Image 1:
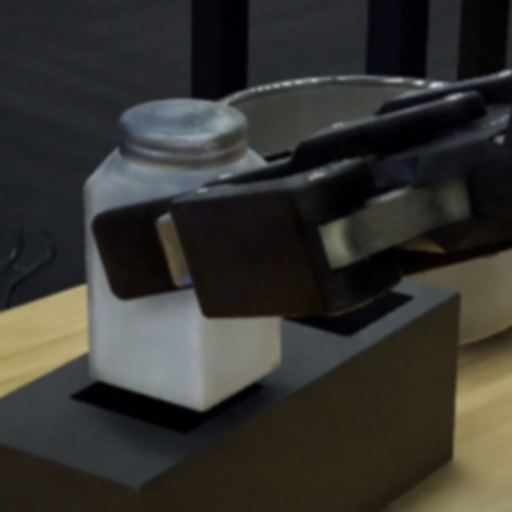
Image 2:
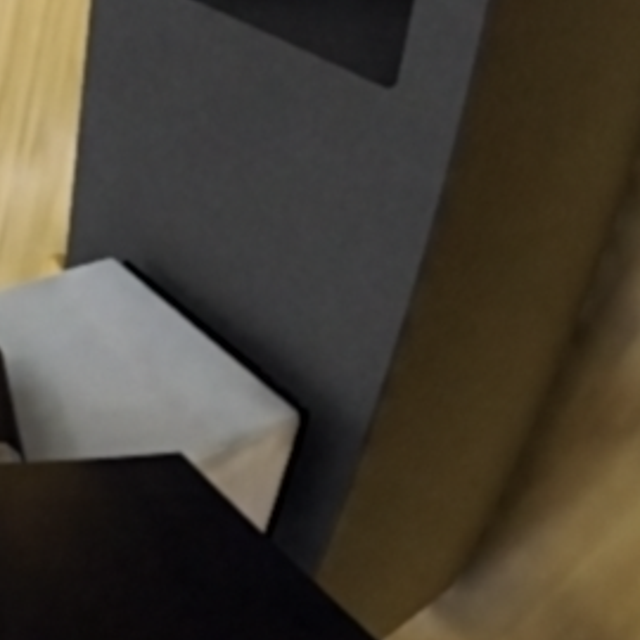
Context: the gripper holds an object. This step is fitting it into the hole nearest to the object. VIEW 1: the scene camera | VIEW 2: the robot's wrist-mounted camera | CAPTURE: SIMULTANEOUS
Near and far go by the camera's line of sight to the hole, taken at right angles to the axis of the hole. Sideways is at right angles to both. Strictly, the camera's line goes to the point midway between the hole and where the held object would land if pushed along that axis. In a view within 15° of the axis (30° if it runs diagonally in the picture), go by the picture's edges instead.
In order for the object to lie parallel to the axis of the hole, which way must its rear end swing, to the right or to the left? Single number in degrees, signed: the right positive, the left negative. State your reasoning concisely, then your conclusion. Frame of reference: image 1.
Leading end at [185, 372]
50 mm back along its center line: [183, 183]
If it were straight, that would be at [185, 183]
The difference has a component of 1.2 px to the left
At about 4.16 px/mm, that's 1.2 / 4.16 = 0.3 mm
Its rear end leans asin(0.3 / 50) = 0° that way
So: 0

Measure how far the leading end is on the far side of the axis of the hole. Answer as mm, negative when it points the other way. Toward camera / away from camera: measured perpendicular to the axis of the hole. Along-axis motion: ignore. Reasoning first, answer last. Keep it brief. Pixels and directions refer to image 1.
Image 1: leading end at [185, 372], hole at [167, 391]
Image 2: leading end at [177, 432], hole at [187, 429]
Let g be the gap along the axis, d the offset away from image 1's camera, and s the offset to the right in image 1
s ≈ 4.4 mm
In image 1 it looks 4.7 mm out along the axis: 0.91 g + 0.42 d = 4.7
In image 2 it looks -0.2 mm across the axis (down is positive): -0.96 d + 0.27 s = -0.2
Solving: g = 4.5 mm, d = 1.4 mm
So: +1.4

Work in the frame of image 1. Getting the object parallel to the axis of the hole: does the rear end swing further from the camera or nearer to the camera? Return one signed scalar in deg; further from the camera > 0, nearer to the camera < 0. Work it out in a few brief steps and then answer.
Leading end at [185, 372]
50 mm back along its center line: [183, 183]
If it were straight, that would be at [185, 183]
The difference has a component of 0.2 px further from the camera
At about 1.41 px/mm, that's 0.2 / 1.41 = 0.1 mm
Its rear end leans asin(0.1 / 50) = 0° that way
So: 0

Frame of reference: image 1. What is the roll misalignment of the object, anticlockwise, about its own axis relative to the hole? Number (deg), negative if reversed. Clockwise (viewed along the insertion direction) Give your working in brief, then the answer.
Across its leading end, its midline runs from [129, 356] to [243, 389]
Matched to the hole, that would run from [128, 356] to [243, 389]
So it's rolled about 0°
So: 0
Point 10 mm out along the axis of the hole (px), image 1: [167, 355]
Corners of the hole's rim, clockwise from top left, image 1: [67, 397], [151, 351], [266, 386], [185, 434]
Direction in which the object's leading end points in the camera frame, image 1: [-0.03, 0.91, 0.41]
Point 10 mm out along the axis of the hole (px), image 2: [127, 455]
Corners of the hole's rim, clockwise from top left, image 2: [123, 256], [312, 409], [250, 596], [97, 441]
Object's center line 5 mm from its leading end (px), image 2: [146, 445]
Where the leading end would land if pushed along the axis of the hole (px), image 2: [205, 420]
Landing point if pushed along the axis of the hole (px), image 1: [185, 389]

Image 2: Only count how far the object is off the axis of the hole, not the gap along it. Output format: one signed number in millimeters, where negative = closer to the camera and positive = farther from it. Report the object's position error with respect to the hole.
-4.6

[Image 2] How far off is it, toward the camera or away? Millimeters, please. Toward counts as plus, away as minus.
+4.6 mm
